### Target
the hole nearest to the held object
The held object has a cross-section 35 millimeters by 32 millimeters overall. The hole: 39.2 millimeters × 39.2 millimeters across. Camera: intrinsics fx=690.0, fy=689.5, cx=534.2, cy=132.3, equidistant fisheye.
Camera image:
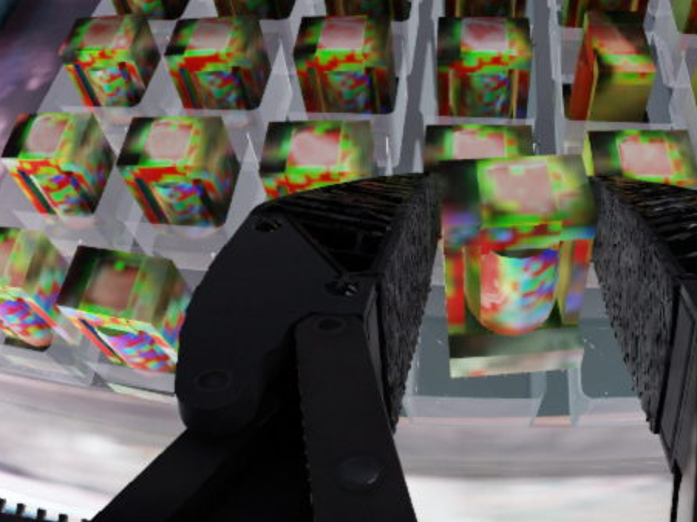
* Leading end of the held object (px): (507, 326)
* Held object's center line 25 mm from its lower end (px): (510, 268)
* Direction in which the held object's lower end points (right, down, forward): [-0.06, 0.76, 0.64]
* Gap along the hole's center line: 3.8 mm
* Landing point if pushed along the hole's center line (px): (506, 331)
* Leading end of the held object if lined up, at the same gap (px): (471, 322)
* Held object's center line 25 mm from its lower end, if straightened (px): (512, 282)
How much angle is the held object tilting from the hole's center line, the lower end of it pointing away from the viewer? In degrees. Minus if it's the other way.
-9.0
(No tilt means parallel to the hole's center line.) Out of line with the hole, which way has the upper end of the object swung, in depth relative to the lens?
Away from the lens
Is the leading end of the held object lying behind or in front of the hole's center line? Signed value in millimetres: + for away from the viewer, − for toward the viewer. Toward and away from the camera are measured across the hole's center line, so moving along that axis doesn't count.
-0.4
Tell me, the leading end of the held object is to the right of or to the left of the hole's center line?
Right
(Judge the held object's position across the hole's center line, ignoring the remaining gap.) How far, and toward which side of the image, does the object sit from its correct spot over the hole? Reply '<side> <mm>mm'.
right 9.5mm
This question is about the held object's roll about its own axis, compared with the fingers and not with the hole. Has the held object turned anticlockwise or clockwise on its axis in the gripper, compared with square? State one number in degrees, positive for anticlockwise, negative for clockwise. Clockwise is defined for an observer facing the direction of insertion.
5.7
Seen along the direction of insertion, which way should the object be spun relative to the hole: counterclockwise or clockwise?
It should be spun clockwise.
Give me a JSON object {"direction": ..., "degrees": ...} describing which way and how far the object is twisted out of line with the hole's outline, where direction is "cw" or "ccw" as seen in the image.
{"direction": "ccw", "degrees": 5.8}
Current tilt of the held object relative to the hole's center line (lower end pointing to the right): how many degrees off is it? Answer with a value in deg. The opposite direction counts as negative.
0.9
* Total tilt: 9.0°
